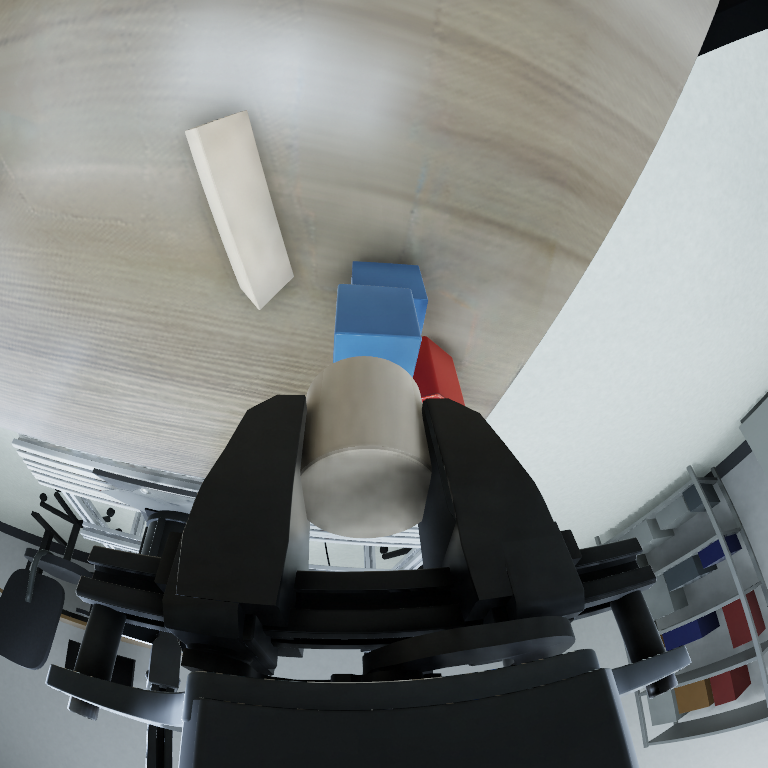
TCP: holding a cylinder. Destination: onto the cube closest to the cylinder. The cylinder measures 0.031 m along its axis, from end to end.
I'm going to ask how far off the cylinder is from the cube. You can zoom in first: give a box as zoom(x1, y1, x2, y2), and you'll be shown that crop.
zoom(170, 140, 570, 540)
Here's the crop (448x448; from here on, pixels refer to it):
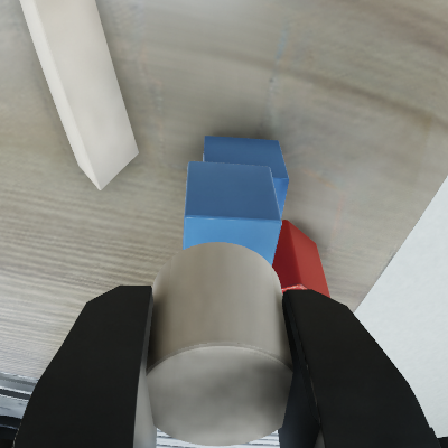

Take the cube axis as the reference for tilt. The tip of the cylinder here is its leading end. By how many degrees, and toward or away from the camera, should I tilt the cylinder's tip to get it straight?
11 degrees, toward the camera.

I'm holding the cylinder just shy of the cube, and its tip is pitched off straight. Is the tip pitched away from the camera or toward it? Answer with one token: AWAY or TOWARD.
AWAY

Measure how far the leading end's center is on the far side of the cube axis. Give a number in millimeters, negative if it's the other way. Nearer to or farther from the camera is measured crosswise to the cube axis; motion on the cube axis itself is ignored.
-13

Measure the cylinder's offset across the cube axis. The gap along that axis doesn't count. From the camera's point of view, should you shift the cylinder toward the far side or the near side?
The far side

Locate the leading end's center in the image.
(216, 295)

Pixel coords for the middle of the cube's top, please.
(228, 257)

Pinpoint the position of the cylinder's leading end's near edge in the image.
(213, 240)

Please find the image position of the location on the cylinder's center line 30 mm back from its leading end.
(220, 400)

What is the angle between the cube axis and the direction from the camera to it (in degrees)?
43°

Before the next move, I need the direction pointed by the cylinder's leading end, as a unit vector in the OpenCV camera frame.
[-0.06, -0.57, 0.82]

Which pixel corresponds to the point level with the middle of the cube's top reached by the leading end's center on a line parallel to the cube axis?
(214, 221)
